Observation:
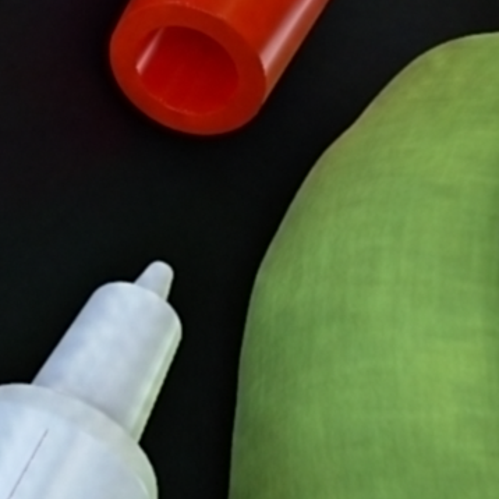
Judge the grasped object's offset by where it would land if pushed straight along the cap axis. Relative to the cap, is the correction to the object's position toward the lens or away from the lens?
Away from the lens

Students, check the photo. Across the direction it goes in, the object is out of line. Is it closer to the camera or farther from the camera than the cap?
Closer

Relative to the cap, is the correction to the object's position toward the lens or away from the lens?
Away from the lens

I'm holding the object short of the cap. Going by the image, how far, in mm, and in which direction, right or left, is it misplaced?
6.8 mm, right
